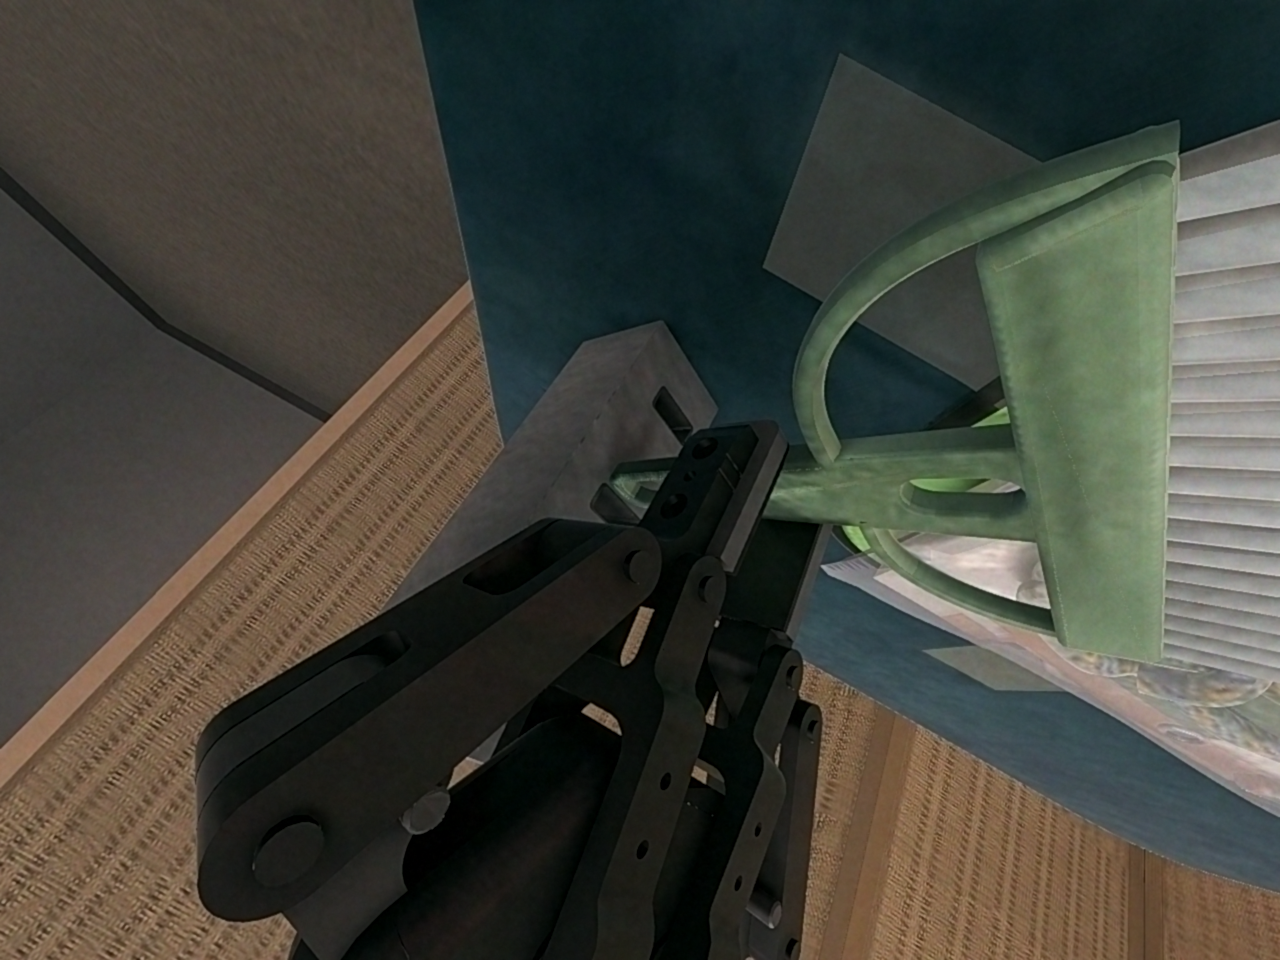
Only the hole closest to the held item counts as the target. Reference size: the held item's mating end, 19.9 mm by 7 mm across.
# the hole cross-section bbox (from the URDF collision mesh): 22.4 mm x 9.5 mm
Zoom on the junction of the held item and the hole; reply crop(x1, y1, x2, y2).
crop(510, 340, 710, 540)
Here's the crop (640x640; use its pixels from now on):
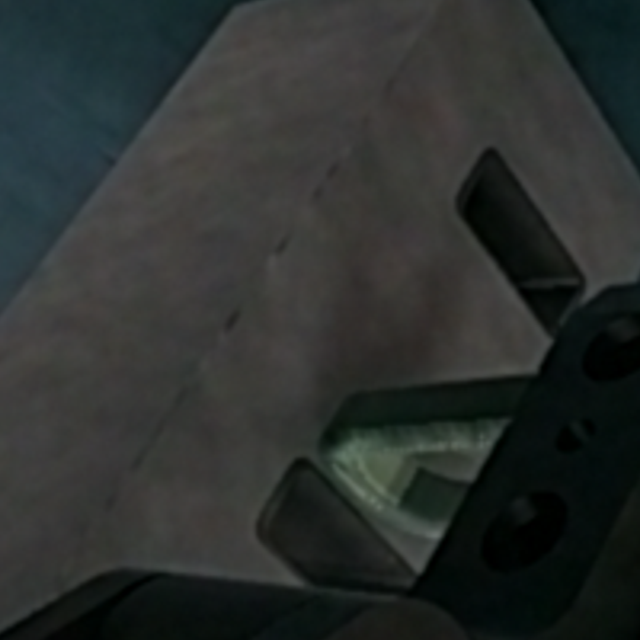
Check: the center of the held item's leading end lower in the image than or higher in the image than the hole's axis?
higher
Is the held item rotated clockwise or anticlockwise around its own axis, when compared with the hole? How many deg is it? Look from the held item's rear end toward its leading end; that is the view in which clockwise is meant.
0°
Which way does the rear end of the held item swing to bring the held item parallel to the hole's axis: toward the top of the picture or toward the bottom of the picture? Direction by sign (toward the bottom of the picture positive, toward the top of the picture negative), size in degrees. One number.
1
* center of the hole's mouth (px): [343, 559]
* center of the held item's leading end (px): [348, 461]
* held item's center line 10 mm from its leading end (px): [412, 463]
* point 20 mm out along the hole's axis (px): [479, 576]
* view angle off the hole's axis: 43°
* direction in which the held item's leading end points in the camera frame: [-0.70, -0.01, 0.71]
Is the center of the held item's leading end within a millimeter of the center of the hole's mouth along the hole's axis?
yes
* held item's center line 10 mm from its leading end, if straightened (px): [413, 465]
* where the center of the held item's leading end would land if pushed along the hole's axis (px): [346, 461]
